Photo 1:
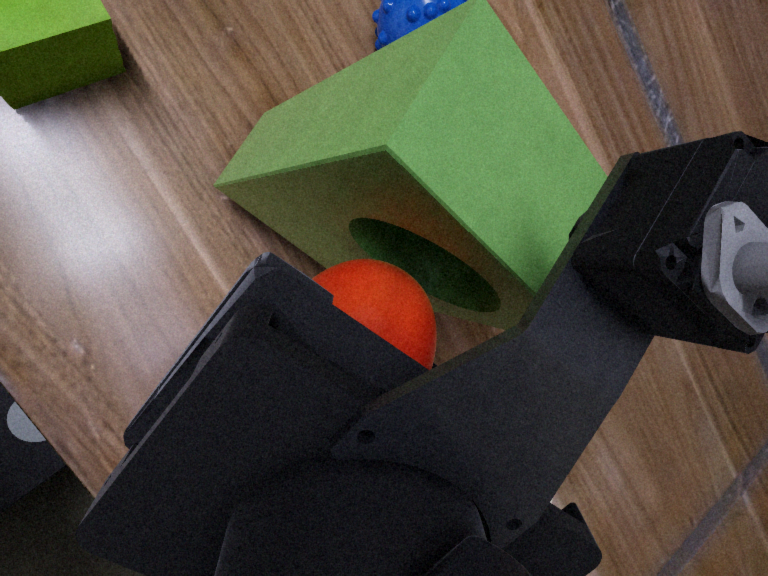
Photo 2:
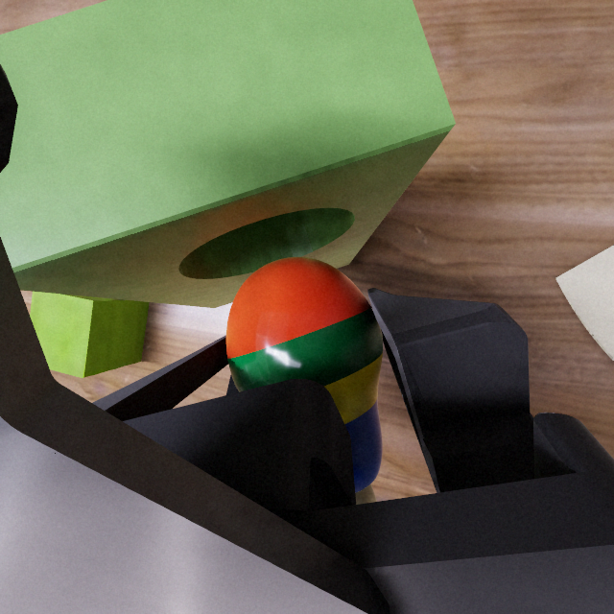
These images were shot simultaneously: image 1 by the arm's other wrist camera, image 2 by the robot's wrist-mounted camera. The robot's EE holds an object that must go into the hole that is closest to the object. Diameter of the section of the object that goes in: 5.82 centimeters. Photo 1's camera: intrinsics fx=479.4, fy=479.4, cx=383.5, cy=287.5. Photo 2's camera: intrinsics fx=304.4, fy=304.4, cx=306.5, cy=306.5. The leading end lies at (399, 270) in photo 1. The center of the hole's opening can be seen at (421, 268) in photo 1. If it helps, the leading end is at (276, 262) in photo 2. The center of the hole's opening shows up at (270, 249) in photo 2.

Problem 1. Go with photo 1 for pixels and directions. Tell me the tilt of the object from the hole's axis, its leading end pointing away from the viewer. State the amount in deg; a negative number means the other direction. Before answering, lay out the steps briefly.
If it were straight, the object would be seen about 76° from end-on
It's seen about 77° from end-on
Its rear end leans 77 - 76 = 1° away from the viewer, so its leading end points toward the viewer
=> -1
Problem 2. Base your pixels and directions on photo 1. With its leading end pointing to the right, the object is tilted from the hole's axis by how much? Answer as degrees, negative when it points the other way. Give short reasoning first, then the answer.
Leading end at (399, 270)
20 mm back along its center line: (373, 314)
If it were straight, that would be at (373, 313)
The difference has a component of 0.3 px to the right
At about 2.6 px/mm, that's 0.3 / 2.6 = 0.1 mm
Its rear end leans asin(0.1 / 20) = 0° that way
=> 0
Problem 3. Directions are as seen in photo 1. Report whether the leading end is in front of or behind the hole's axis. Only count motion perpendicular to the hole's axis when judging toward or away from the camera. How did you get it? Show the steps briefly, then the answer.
Photo 1: leading end at (399, 270), hole at (421, 268)
Photo 2: leading end at (276, 262), hole at (270, 249)
Let g be the gap along the axis, d the offset away from photo 1's camera, and s the offset to the right in photo 1
s ≈ -7.1 mm
In photo 1 it looks 5.1 mm out along the axis: 0.96 g + 0.27 d + 0.01 s = 5.1
In photo 2 it looks 0.8 mm across the axis (right is positive): 0.59 d + 0.8 s = 0.8
Solving: g = 2.3 mm, d = 11.0 mm
=> Behind
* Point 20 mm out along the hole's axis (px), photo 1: (395, 314)
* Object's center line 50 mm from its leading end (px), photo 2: (317, 380)
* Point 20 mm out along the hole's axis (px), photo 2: (287, 302)
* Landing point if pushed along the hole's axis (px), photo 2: (274, 256)
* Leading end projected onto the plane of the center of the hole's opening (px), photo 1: (401, 265)
